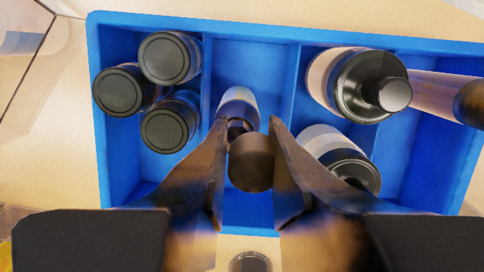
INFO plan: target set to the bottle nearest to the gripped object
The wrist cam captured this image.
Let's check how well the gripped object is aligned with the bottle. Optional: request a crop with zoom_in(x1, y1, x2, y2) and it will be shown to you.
zoom_in(200, 110, 310, 220)
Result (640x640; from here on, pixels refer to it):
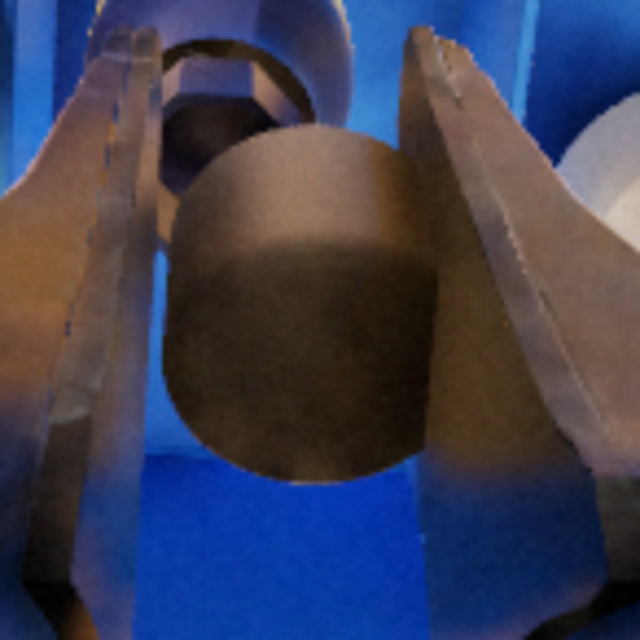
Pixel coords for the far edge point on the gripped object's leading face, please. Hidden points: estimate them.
(310, 360)
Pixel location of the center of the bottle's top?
(211, 181)
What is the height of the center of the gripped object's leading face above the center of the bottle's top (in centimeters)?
2.37 cm
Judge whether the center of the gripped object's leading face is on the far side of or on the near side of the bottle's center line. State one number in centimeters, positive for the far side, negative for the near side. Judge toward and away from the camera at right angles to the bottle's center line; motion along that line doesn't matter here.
-0.12
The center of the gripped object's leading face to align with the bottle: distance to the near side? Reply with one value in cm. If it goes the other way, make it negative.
-0.12
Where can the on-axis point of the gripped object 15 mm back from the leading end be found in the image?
(316, 342)
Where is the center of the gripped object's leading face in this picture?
(310, 247)
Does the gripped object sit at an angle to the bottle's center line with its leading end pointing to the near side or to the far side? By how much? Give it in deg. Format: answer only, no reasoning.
near side, 13°
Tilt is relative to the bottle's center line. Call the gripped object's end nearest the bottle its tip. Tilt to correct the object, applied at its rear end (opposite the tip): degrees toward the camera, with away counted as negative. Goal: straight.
13°
